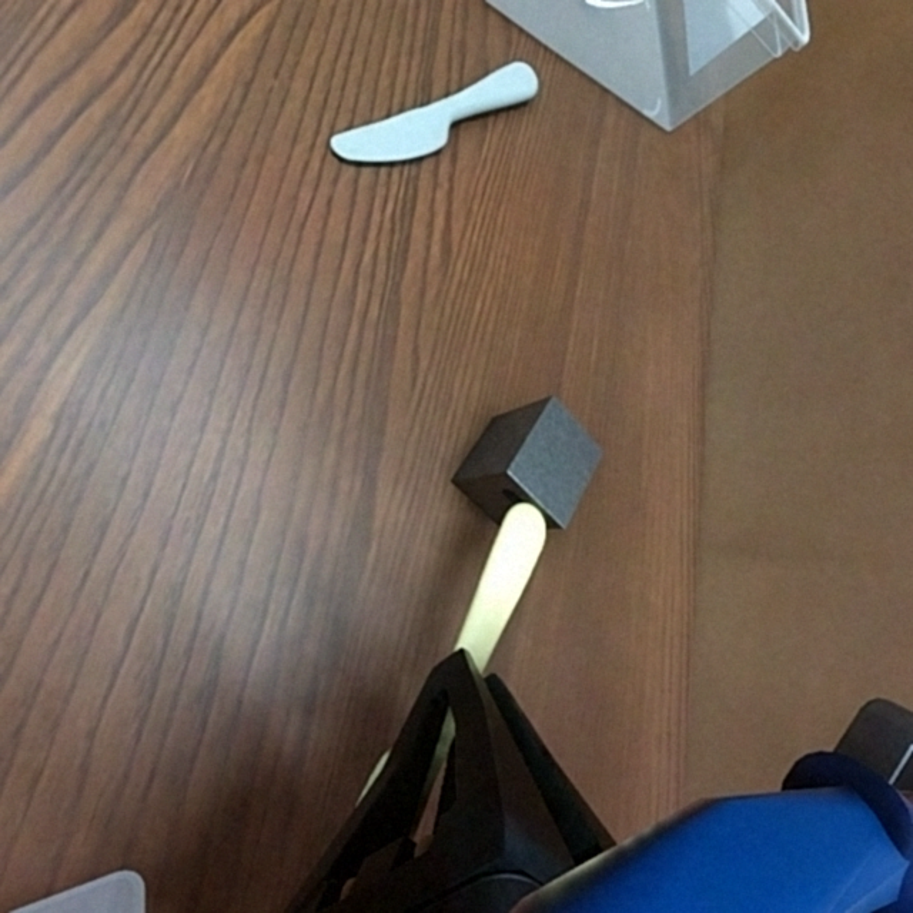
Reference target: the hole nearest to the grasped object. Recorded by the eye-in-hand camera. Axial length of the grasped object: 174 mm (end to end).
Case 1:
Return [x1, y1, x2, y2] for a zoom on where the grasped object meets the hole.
[400, 430, 630, 660]
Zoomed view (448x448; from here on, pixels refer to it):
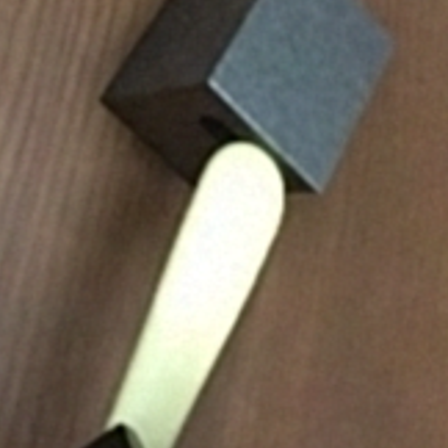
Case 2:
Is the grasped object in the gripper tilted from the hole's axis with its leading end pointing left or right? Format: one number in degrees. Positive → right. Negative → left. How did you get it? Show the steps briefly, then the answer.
Leading end at [259, 154]
50 mm back along its center line: [176, 351]
If it were straight, that would be at [153, 349]
The difference has a component of 20.0 px right
At about 5.15 px/mm, that's 20.0 / 5.15 = 3.9 mm
Its back end leans asin(3.9 / 50) = 4° that way, so its leading end points left
Answer: -4
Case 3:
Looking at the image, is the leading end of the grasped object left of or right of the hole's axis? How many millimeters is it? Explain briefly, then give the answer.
Leading end at [259, 154], hole at [235, 146]
Gap along the axis ≈ 0.2 mm
Pushed straight in, it lands at [260, 154]
Its miss has a component of 25.2 px right
Scale that way ≈ 4.39 px/mm
Offset = 25.2 / 4.39 = 5.7 mm
Answer: right, 5.7 mm
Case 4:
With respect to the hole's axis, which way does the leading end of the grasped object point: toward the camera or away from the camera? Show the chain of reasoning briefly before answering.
If it were straight, the grasped object would be seen about 65° from end-on
It's seen about 57° from end-on
Its back end leans 65 - 57 = 8° toward the camera, so its leading end points away from the camera
Answer: away
